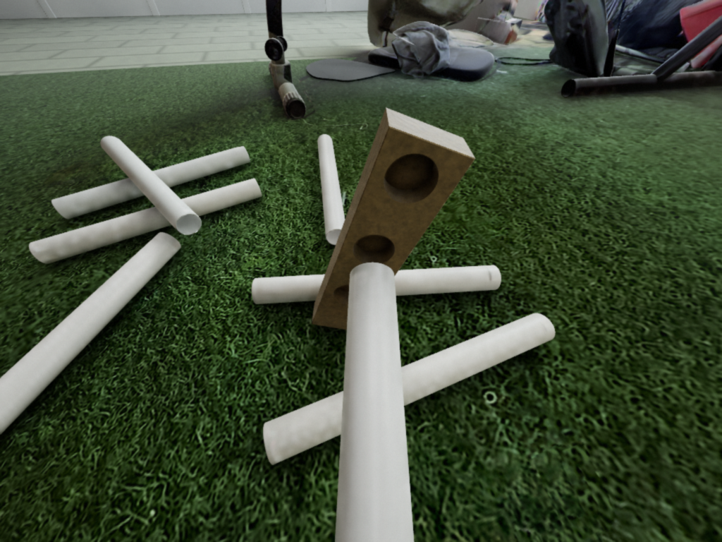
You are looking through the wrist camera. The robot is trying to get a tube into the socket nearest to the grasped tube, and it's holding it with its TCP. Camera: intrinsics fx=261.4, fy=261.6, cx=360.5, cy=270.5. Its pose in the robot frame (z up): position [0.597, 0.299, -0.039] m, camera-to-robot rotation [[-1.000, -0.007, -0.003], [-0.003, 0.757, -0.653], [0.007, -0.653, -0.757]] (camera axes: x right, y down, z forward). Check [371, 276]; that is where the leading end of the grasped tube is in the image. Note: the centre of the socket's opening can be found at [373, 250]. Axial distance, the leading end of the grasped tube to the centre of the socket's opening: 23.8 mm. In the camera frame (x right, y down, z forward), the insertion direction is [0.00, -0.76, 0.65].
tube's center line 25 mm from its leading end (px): [372, 309]
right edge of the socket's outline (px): [394, 249]
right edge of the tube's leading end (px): [394, 275]
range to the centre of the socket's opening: 19.0 cm
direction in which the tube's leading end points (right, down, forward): [0.02, -0.79, 0.61]
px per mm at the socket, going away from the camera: 1.0
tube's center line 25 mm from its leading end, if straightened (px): [372, 308]
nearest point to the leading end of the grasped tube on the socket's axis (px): [374, 275]
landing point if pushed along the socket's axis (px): [371, 250]
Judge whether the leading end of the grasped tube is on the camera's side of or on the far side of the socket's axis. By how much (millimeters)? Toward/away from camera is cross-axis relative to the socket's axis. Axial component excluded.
0.1 mm to the far side
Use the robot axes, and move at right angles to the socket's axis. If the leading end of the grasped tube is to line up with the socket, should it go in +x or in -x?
-x
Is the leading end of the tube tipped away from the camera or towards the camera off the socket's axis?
towards
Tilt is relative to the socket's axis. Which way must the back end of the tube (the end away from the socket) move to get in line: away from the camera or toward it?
Toward it
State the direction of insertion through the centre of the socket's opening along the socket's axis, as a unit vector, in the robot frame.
[0.00, -1.00, 0.00]
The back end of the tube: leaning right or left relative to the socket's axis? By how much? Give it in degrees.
1 deg left
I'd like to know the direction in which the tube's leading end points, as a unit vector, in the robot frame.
[-0.02, -1.00, 0.05]
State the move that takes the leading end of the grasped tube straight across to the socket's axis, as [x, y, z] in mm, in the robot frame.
[-1.9, 0.0, 0.3]
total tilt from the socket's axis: 3 deg
